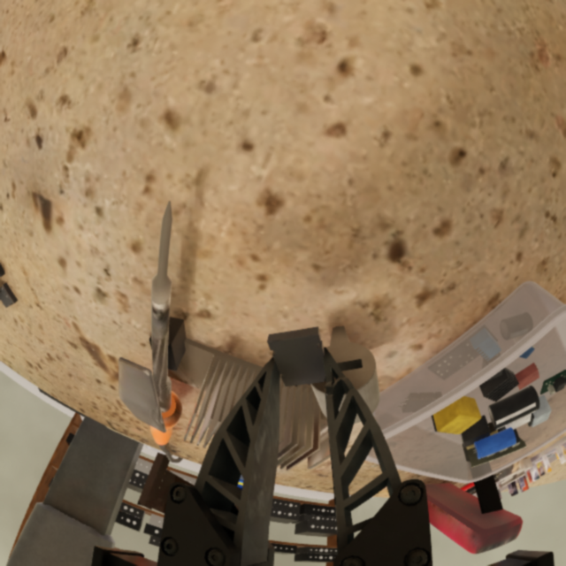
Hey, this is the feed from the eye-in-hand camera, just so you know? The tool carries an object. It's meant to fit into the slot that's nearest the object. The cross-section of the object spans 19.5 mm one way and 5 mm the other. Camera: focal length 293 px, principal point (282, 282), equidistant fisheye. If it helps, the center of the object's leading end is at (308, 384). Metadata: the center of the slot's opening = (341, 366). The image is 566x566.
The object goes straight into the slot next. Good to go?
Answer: Not yet. Swing the object's rear end 3° to the left and 5° toward the viewer, pivoting on its leading end. Shift the object 16.3 mm to the right and 11.2 mm away from the viewer. Then guide it straight in.
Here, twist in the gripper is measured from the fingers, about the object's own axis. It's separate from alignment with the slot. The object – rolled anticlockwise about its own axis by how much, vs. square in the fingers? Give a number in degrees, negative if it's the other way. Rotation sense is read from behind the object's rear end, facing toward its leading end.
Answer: 0
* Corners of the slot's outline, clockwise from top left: (320, 365), (361, 358), (362, 367), (320, 374)
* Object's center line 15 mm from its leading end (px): (300, 360)
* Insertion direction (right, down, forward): [0.30, 0.81, 0.50]
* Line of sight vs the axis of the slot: 41°
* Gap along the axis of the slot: 8.7 mm
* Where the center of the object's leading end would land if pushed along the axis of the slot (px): (313, 395)
